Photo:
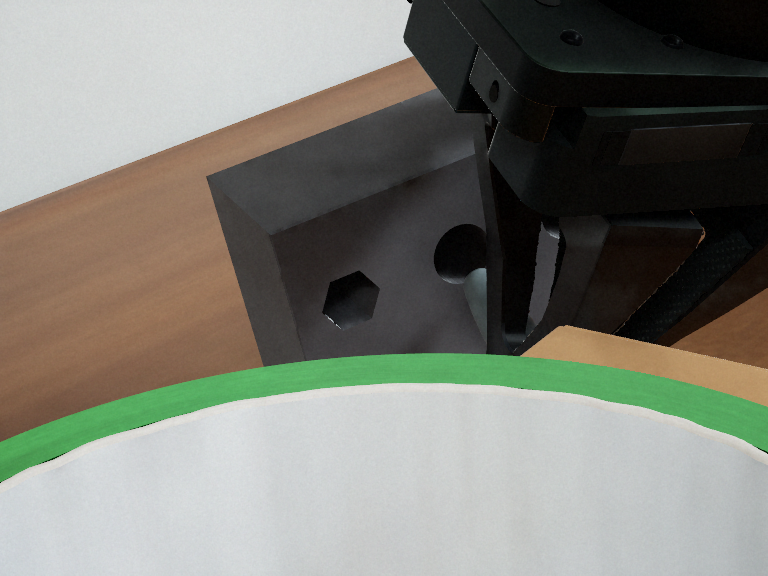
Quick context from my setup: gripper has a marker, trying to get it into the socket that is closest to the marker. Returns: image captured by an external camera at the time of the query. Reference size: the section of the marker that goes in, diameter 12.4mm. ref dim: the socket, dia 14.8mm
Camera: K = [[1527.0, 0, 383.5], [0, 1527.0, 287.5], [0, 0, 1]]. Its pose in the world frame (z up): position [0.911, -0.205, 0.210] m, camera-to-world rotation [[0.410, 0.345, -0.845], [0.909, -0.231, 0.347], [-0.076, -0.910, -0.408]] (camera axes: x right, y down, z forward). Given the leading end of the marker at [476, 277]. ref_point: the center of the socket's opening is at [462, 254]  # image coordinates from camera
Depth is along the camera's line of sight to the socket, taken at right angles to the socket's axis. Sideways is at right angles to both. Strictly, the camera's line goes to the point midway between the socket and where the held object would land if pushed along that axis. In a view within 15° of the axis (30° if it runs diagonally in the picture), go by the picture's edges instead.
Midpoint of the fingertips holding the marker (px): [535, 397]
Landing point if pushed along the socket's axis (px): [468, 271]
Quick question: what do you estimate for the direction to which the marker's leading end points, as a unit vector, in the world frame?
[-0.94, 0.06, 0.34]
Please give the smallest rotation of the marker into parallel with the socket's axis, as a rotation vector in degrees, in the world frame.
[0, -20, 3]
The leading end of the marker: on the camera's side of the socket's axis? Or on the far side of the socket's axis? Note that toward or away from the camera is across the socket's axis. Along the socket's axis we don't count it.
Far side
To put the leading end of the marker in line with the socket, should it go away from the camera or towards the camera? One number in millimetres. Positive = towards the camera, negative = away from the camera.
4.4
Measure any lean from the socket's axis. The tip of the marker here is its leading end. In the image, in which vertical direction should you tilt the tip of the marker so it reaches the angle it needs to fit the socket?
Down
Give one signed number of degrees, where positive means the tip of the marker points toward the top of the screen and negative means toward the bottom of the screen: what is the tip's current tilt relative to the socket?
16
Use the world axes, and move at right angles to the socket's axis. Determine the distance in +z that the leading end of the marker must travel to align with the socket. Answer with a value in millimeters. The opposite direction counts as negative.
4.9
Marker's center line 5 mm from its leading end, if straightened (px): [486, 285]
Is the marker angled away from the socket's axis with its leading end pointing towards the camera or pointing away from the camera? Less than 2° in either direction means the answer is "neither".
Towards
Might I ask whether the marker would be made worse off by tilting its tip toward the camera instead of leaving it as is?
Yes
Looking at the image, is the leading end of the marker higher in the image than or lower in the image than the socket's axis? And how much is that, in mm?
2.5 mm lower
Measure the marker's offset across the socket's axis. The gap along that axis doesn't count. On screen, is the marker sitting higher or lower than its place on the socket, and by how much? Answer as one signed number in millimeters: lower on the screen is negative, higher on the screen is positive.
-2.5 mm
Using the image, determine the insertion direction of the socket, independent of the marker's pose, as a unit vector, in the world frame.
[-1.00, 0.00, 0.00]
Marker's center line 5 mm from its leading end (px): [484, 291]
